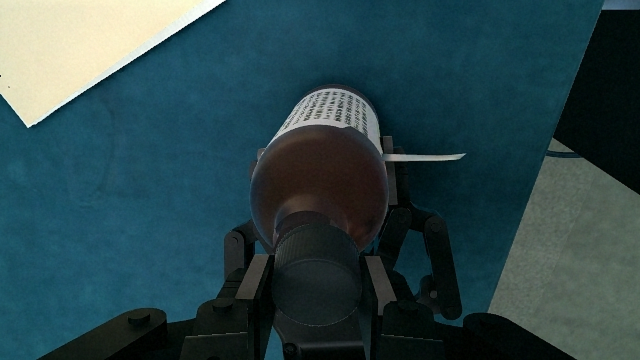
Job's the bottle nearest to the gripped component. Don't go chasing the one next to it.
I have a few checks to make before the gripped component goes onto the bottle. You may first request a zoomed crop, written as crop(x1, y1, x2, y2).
crop(230, 180, 380, 330)
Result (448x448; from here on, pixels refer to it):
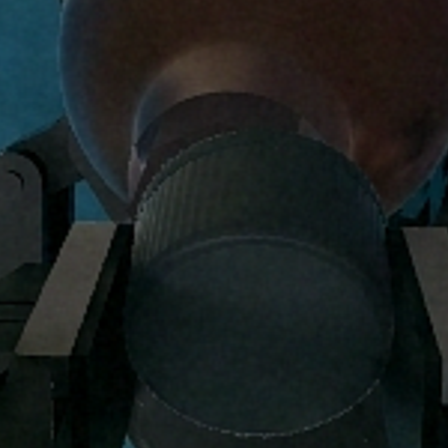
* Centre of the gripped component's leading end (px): [261, 232]
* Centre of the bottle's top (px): [228, 213]
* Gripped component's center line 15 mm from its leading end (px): [258, 316]
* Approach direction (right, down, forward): [0.08, -0.35, 0.93]
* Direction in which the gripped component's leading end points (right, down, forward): [0.02, -0.46, 0.89]
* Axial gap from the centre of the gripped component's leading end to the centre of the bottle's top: 3.0 mm
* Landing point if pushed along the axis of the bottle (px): [263, 219]
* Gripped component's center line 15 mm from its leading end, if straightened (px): [249, 303]

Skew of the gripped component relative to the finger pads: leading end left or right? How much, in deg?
Right, 0.5°

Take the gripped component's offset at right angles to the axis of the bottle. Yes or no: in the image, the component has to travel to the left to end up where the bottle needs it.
Yes

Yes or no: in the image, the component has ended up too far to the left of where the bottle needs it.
No

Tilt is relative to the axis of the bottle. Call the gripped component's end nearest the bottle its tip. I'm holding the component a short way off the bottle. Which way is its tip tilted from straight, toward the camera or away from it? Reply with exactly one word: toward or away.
toward

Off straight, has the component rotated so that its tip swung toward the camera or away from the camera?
Toward the camera

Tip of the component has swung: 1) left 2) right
1

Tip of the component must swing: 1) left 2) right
2
